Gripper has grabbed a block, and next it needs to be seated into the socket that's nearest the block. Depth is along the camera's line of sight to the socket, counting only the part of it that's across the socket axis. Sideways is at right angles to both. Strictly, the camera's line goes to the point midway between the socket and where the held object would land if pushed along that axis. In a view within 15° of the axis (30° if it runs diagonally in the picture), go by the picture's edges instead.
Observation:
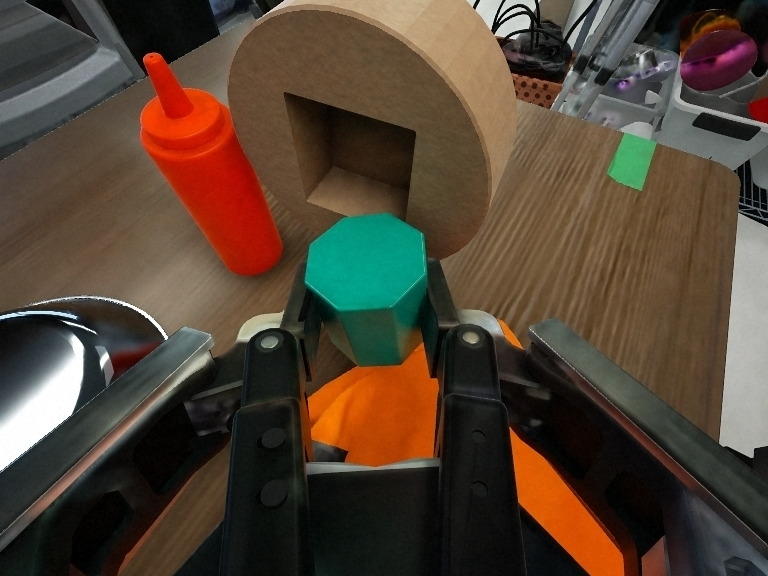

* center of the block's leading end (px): (373, 253)
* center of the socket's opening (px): (350, 172)
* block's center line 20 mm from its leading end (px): (374, 296)
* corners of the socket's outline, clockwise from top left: (282, 91), (416, 131), (403, 236), (306, 201)
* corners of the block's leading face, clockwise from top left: (339, 217), (393, 211), (400, 281), (357, 285)
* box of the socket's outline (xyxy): [282, 91, 416, 236]
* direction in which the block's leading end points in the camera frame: [-0.04, -0.81, 0.58]
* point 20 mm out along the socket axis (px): (321, 213)
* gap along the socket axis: 8 mm
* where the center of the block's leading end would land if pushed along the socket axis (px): (381, 238)
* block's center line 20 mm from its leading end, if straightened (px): (349, 294)
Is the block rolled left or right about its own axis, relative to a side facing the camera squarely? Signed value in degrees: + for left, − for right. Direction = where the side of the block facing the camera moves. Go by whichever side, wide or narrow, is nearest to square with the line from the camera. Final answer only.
6
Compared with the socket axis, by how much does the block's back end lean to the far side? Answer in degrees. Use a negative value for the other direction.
-15
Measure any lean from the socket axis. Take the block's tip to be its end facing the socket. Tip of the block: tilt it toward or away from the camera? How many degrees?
Toward, 15°
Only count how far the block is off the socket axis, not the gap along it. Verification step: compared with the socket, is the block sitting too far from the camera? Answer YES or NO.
YES
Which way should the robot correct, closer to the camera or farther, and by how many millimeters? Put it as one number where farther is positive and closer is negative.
-21 mm
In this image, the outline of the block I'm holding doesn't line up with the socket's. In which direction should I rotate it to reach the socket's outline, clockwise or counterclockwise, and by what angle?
Clockwise, 8°.
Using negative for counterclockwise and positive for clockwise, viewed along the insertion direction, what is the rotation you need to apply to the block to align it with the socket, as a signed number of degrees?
+8°
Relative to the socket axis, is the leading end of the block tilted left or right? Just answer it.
left
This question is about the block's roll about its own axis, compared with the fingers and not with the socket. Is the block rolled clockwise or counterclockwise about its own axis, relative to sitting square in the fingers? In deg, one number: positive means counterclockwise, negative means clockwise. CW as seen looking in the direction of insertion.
7
